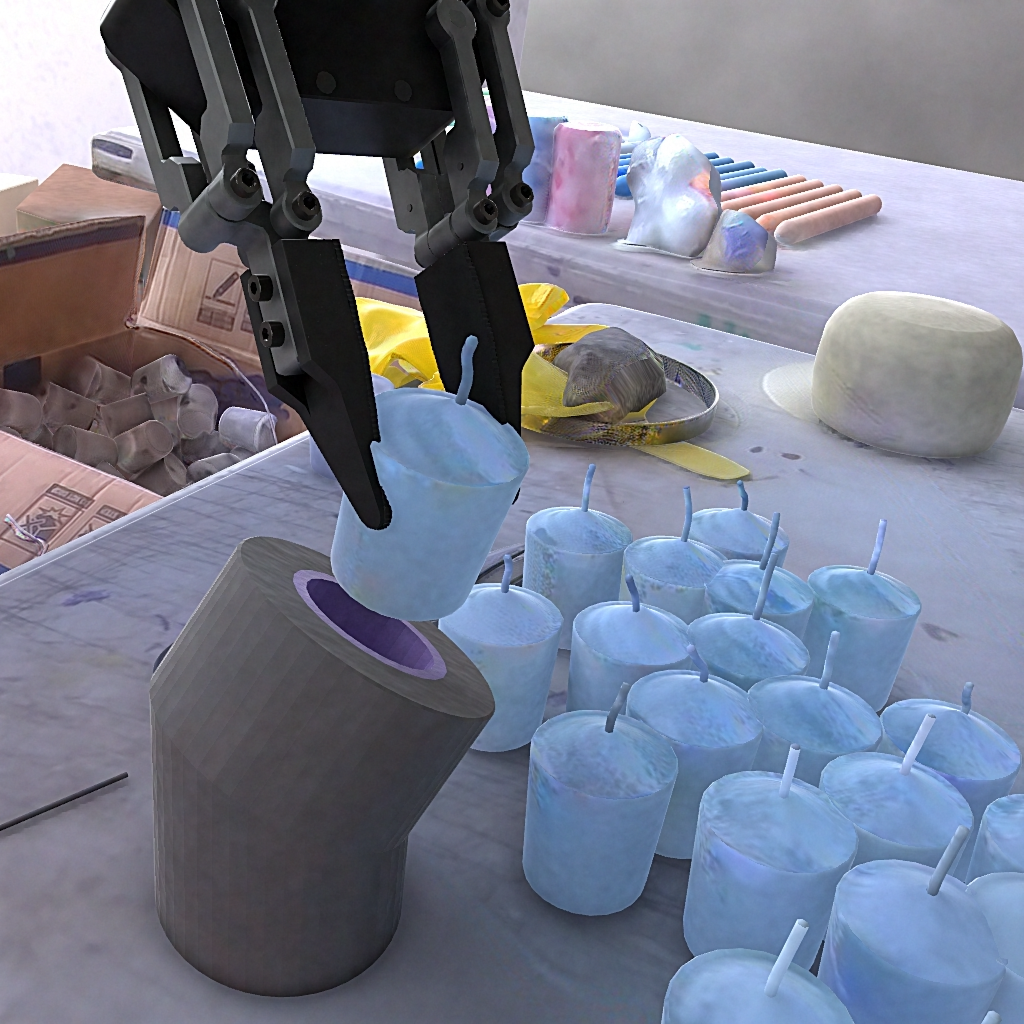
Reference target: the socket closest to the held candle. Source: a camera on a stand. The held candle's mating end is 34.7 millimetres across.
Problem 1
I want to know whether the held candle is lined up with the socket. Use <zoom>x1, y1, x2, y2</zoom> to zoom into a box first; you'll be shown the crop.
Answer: <zoom>140, 200, 750, 810</zoom>
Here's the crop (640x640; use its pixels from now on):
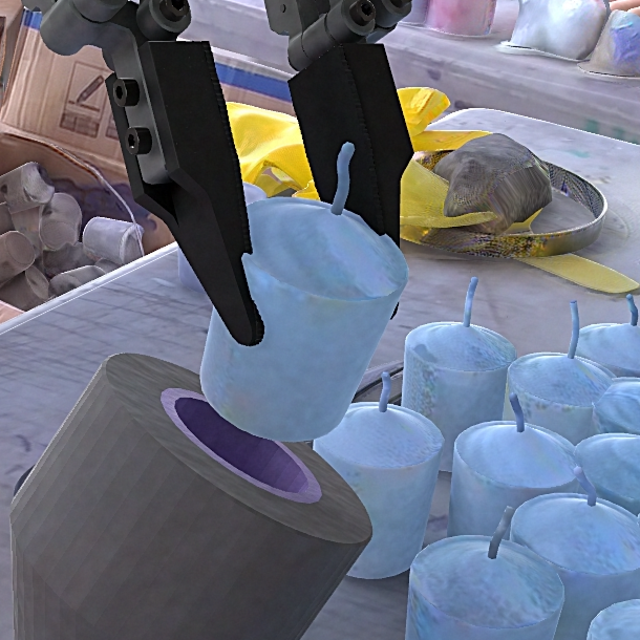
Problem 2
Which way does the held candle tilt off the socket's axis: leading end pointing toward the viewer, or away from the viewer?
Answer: Away
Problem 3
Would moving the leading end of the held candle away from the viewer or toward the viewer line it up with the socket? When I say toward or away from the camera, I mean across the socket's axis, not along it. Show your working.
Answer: Leading end at (272, 394), socket at (242, 444)
Gap along the axis ≈ 13.6 mm
Pushed straight in, it lands at (238, 443)
Its miss has a component of 1.9 px toward the viewer
Scale that way ≈ 1.24 px/mm
Offset = 1.9 / 1.24 = 1.5 mm
=> Away
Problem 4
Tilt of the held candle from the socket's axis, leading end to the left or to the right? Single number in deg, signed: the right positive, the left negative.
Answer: 12
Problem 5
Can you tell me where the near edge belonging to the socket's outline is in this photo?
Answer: (229, 463)
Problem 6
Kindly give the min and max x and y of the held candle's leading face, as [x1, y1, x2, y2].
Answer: [198, 347, 343, 446]
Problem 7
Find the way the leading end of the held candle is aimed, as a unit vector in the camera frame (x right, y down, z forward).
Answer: [-0.30, 0.78, 0.55]
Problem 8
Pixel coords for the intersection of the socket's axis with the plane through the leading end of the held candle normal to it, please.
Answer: (275, 395)
